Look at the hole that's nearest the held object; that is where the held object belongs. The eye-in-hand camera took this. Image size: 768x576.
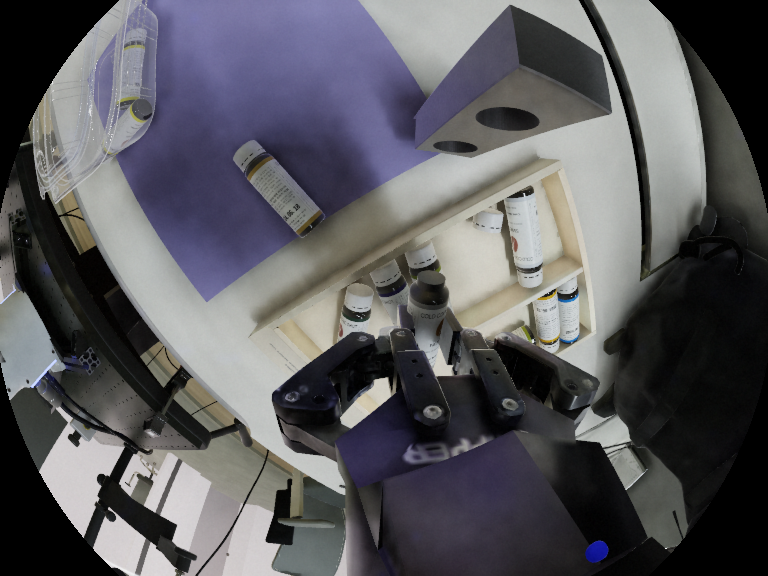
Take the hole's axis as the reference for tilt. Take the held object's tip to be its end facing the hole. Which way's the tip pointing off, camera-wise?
Toward the camera.

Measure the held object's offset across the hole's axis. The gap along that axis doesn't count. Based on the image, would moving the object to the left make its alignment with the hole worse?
Yes

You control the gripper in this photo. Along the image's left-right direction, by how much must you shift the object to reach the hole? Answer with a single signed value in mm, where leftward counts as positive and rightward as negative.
-8 mm

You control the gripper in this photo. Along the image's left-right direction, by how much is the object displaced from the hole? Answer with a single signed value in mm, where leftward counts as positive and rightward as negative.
+8 mm

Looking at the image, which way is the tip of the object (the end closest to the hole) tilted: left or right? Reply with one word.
right

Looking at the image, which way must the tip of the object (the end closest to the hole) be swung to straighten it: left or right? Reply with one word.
left
